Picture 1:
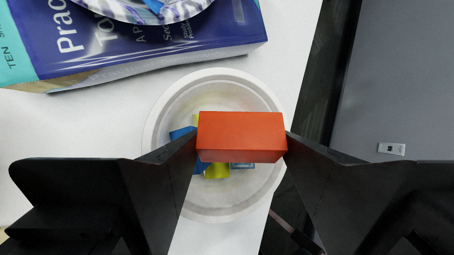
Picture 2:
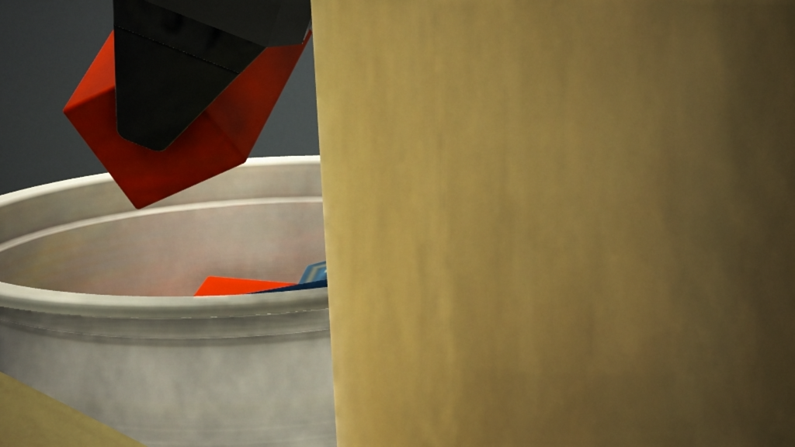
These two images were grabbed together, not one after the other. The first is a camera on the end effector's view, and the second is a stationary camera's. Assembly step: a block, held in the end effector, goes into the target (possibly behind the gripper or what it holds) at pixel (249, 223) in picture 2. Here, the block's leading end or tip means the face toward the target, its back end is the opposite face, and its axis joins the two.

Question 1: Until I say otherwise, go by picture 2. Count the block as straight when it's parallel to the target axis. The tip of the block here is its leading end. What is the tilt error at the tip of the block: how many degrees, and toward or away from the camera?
10° away from the camera
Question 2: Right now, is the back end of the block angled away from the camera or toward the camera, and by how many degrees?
Toward the camera, 10 degrees
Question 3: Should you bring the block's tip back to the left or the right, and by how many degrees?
The left, 29°
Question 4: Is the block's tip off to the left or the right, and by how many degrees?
The right, 29°
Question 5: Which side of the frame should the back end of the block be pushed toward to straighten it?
Right
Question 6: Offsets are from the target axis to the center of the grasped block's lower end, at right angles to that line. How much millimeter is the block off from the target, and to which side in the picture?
3.4 mm to the left
